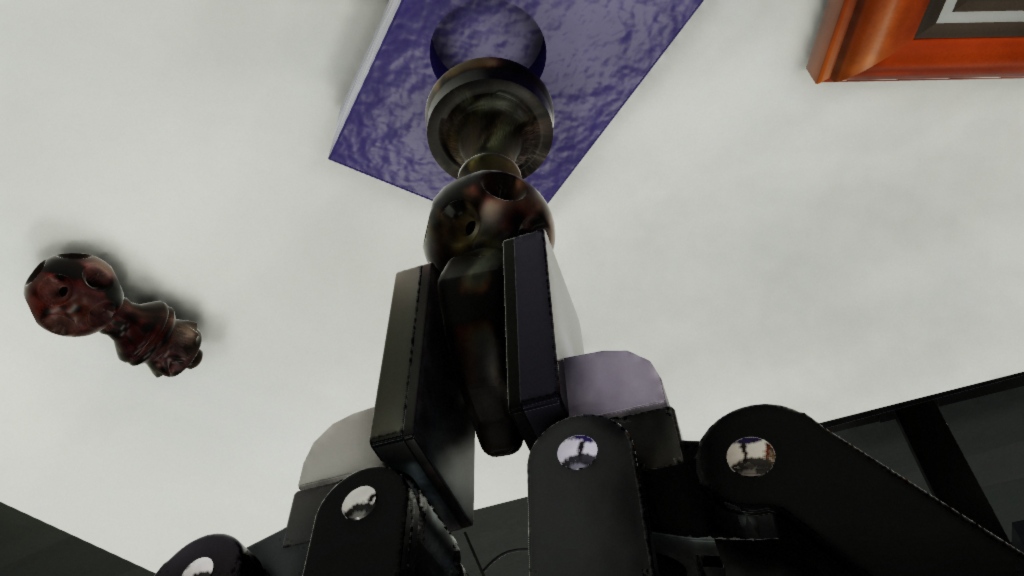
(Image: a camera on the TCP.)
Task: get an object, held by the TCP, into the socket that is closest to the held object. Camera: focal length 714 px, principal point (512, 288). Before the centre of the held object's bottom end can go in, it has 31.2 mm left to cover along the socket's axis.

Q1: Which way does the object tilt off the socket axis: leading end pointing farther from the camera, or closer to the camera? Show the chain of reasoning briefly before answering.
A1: If it were straight, the object would be seen about 33° from end-on
It's seen about 31° from end-on
Its tail end leans 33 - 31 = 2° closer to the camera, so its leading end points farther from the camera
Answer: farther

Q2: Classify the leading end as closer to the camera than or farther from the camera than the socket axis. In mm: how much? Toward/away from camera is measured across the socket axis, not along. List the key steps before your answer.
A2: Leading end at (489, 114), socket at (488, 56)
Gap along the axis ≈ 31.2 mm
Pushed straight in, it lands at (488, 49)
Its miss has a component of 6.8 px closer to the camera
Scale that way ≈ 3.48 px/mm
Offset = 6.8 / 3.48 = 2.0 mm
Answer: 2.0 mm closer

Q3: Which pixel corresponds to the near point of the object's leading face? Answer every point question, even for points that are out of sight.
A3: (488, 54)

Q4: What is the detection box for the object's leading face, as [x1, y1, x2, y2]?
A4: [425, 54, 553, 167]

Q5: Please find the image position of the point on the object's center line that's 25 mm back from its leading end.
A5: (490, 177)

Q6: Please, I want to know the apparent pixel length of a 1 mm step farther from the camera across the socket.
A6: 3.5

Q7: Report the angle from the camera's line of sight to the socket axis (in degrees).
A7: 28
